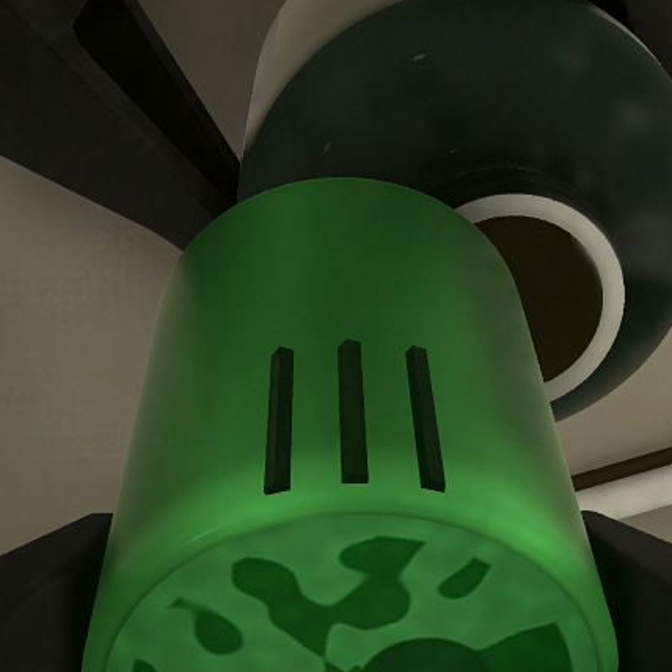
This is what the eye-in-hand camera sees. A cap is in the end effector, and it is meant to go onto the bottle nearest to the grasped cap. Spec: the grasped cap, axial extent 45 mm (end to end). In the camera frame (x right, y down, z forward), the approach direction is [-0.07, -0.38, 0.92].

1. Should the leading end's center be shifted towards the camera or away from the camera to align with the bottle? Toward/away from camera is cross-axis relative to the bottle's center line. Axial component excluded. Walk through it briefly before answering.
Leading end at [340, 341], bottle at [509, 310]
Gap along the axis ≈ 7.3 mm
Pushed straight on, it lands at [339, 313]
Its miss has a component of 36.1 px towards the camera
Scale that way ≈ 8.65 px/mm
Offset = 36.1 / 8.65 = 4.2 mm
Final answer: Away

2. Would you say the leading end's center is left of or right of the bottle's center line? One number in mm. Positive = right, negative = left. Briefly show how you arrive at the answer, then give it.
Leading end at [340, 341], bottle at [509, 310]
Gap along the axis ≈ 7.3 mm
Pushed straight on, it lands at [339, 313]
Its miss has a component of 166.8 px left
Scale that way ≈ 9.44 px/mm
Offset = 166.8 / 9.44 = 17.7 mm
Final answer: -17.7

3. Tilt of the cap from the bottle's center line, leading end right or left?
Right

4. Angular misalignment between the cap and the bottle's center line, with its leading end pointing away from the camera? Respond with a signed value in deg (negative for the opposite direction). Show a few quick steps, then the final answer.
Leading end at [340, 341]
30 mm back along its center line: [348, 549]
If it were straight, that would be at [351, 503]
The difference has a component of 46.8 px away from the camera
At about 11.01 px/mm, that's 46.8 / 11.01 = 4.3 mm
Its rear end leans asin(4.3 / 30) = 8° that way, so its leading end points towards the camera
Final answer: -8

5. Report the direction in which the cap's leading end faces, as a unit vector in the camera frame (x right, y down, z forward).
[-0.06, -0.51, 0.86]

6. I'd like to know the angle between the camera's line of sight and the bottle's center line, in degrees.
25

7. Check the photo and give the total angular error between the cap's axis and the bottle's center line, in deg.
9
